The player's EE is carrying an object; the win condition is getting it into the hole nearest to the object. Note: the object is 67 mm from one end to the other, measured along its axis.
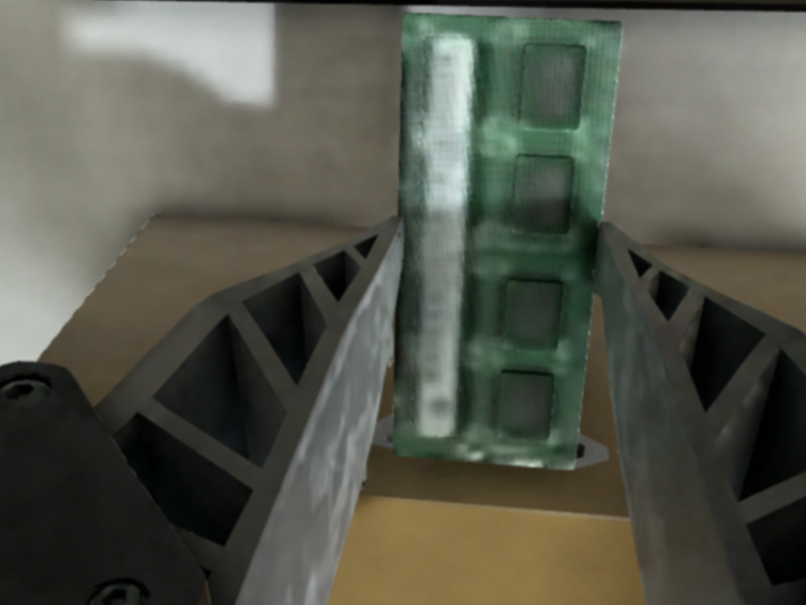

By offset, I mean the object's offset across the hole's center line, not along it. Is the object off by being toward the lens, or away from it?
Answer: Toward the lens, 12.2 mm.
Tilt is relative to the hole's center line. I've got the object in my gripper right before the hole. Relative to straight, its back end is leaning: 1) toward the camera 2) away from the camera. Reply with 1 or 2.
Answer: 2
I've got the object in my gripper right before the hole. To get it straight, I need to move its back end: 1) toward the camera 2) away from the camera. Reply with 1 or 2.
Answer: 1
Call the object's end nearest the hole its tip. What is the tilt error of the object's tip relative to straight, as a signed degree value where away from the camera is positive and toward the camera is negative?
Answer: -9°
